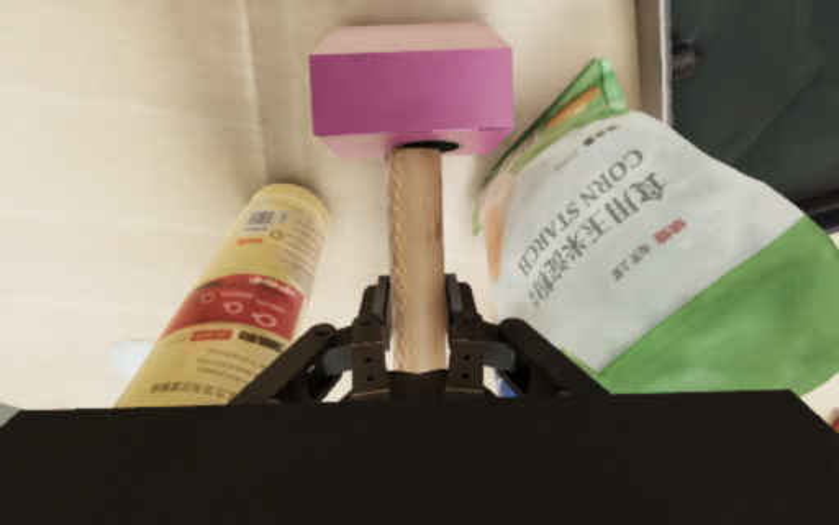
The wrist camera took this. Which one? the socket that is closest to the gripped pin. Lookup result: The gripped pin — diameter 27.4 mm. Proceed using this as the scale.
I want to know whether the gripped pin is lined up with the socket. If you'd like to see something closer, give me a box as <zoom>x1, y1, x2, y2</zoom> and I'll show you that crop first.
<zoom>250, 80, 530, 360</zoom>
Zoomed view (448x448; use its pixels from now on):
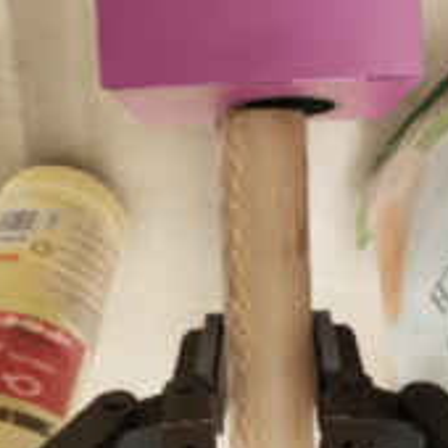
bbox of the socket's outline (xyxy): [238, 96, 335, 118]
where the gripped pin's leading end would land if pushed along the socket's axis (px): x=260, y=108
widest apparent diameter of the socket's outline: 97 px
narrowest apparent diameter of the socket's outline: 21 px
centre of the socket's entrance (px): x=287, y=108
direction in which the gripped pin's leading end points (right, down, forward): [-0.03, -0.99, -0.14]

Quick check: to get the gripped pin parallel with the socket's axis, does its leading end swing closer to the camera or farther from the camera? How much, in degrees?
4.3° farther
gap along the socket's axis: 1 mm
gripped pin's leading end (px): x=260, y=113

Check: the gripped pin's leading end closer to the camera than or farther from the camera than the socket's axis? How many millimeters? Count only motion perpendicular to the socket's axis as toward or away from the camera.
Hard to tell from this view: somewhere between 14 mm closer and 2 mm farther. A closer look or another angle would help.
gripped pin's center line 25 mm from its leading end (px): x=263, y=198
